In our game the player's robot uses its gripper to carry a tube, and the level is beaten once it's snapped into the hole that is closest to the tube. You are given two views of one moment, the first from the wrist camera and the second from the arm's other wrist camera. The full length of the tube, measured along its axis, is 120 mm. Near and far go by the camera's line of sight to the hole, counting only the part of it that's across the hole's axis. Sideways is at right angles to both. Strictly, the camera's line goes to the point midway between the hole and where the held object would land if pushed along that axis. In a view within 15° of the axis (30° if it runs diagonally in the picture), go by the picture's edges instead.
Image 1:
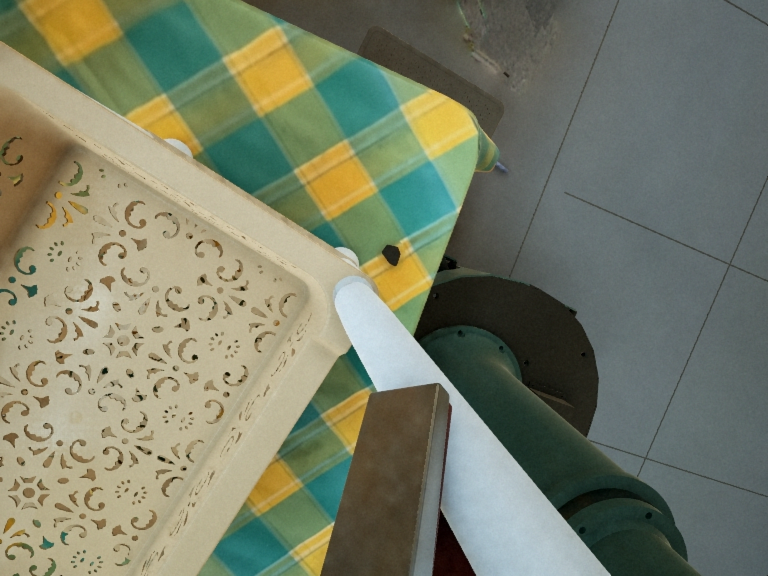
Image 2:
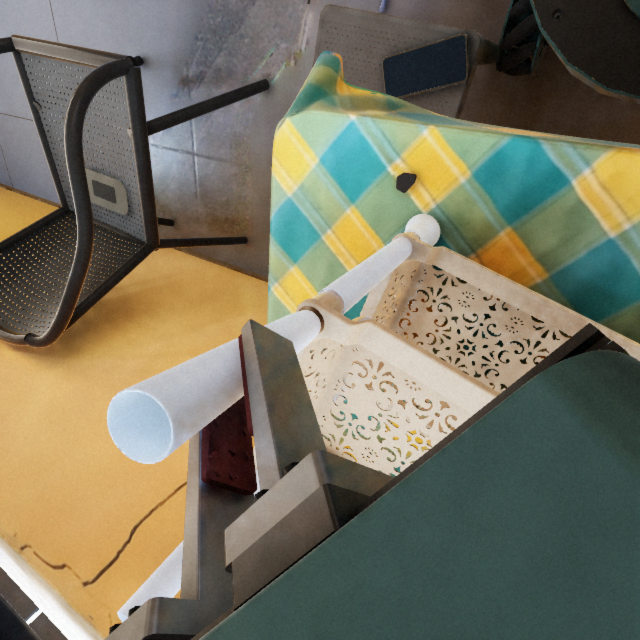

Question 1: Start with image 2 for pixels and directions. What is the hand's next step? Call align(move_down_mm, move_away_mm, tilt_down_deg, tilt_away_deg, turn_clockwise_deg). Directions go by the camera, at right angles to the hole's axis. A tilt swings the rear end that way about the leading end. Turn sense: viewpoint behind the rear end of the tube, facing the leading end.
align(-0.5, 0.4, 2, 21, 0)
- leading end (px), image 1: [353, 299]
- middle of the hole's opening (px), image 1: [353, 296]
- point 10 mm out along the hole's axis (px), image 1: [355, 300]
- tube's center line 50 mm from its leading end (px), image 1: [404, 375]
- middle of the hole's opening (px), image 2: [310, 320]
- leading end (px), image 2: [306, 324]
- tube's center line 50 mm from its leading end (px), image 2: [266, 349]
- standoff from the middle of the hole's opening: 5.1 mm
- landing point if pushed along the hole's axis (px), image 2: [311, 320]
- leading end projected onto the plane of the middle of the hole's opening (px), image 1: [352, 297]
